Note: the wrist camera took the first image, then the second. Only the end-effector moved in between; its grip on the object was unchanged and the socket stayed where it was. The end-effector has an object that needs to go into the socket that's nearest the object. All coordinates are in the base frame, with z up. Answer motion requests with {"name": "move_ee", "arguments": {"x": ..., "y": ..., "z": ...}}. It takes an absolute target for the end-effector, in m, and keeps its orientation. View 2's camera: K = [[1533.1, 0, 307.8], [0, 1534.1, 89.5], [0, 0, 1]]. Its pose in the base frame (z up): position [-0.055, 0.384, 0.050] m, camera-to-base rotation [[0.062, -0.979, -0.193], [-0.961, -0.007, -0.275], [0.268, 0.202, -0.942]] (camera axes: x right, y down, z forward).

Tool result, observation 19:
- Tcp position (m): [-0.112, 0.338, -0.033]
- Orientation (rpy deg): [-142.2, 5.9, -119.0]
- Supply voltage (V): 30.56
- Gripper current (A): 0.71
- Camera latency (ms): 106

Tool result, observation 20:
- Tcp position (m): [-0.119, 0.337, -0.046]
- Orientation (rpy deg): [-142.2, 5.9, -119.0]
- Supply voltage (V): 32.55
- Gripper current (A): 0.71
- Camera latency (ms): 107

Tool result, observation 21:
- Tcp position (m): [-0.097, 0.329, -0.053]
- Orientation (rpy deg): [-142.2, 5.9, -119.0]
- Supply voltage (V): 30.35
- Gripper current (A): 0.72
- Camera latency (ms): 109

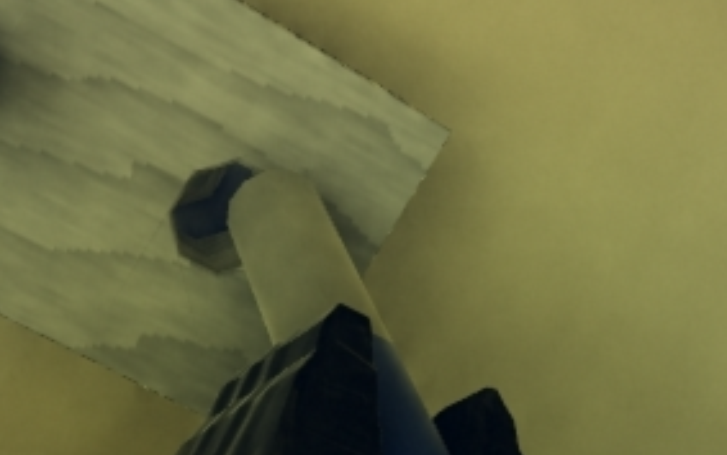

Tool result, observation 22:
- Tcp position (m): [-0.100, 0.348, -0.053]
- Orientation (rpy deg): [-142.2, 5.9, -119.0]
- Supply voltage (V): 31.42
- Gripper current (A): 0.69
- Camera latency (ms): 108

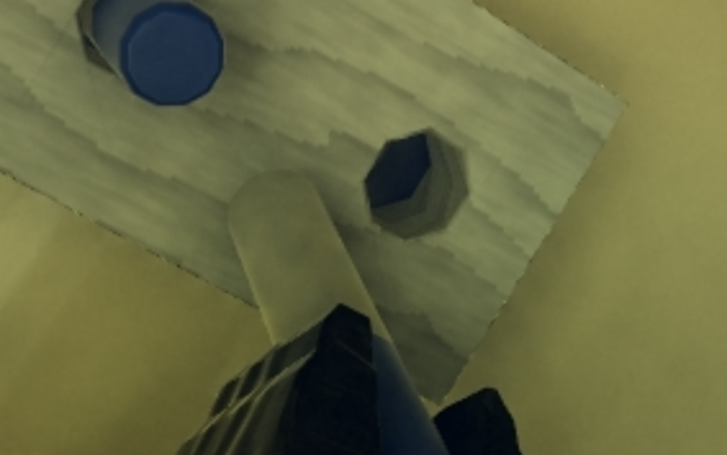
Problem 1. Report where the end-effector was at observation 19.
[-0.112, 0.338, -0.033]
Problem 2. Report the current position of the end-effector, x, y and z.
[-0.100, 0.348, -0.053]
